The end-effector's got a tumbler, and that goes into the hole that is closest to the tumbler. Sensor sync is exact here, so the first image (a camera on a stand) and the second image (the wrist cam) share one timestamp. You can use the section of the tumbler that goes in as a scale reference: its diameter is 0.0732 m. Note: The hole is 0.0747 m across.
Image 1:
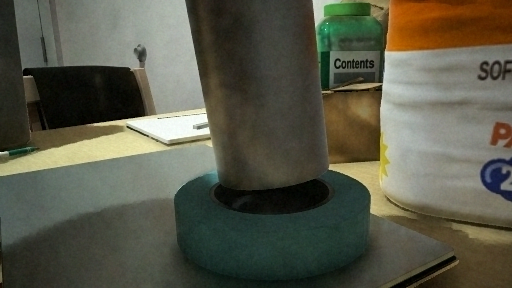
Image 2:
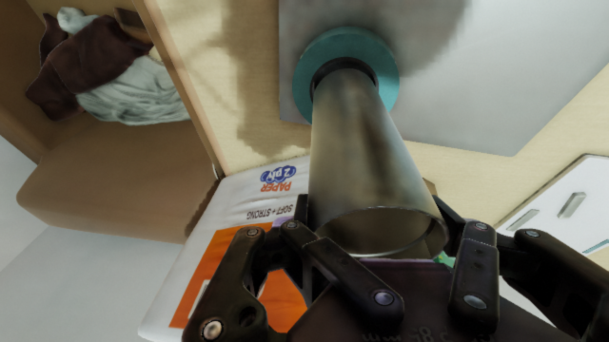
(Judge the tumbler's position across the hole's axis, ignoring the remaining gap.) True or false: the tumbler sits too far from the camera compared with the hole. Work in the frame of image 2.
True

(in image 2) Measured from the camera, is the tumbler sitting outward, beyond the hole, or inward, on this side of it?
Outward

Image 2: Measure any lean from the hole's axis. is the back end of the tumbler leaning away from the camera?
no

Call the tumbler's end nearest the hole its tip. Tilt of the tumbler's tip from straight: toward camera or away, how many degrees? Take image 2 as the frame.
Away, 3°

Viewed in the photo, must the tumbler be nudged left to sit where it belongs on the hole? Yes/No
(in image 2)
Yes

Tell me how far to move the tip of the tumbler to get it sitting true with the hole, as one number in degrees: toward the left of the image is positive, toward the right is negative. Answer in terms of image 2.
-8°

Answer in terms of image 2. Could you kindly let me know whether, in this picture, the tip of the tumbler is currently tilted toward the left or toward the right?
The tip is tilted toward the left.
